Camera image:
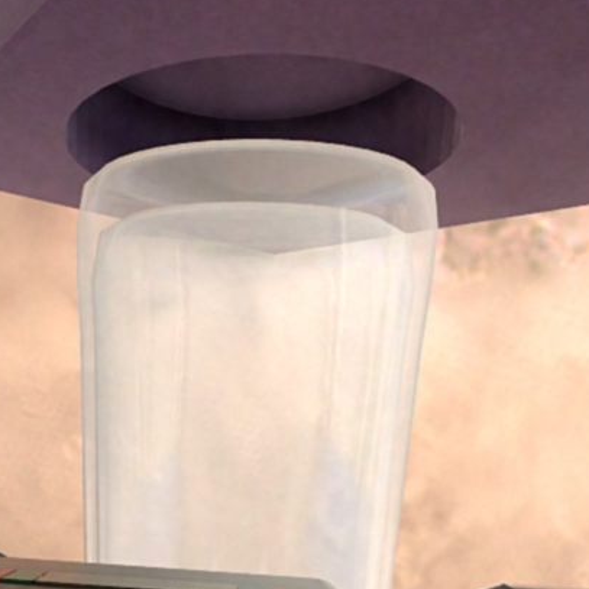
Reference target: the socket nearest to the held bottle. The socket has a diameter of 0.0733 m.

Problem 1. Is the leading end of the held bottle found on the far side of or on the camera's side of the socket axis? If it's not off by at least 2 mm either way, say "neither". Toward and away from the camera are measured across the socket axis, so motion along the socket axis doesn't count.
Far side
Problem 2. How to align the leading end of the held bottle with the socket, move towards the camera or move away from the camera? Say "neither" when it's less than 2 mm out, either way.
Towards
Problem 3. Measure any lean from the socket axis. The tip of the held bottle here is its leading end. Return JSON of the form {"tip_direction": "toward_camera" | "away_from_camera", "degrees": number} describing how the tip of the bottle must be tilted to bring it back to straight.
{"tip_direction": "away_from_camera", "degrees": 4.7}
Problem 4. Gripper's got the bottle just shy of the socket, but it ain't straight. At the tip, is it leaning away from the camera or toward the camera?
Toward
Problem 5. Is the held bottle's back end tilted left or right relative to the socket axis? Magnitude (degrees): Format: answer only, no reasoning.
0.6° left
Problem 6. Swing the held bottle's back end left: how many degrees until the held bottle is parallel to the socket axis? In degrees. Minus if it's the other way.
-0.6
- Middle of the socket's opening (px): [255, 158]
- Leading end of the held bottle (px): [254, 186]
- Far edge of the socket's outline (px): [252, 210]
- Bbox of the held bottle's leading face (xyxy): [92, 135, 427, 215]
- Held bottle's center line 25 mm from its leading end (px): [247, 311]
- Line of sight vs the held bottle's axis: 77.9°
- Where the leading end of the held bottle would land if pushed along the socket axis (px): [255, 165]
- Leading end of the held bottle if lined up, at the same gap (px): [254, 181]
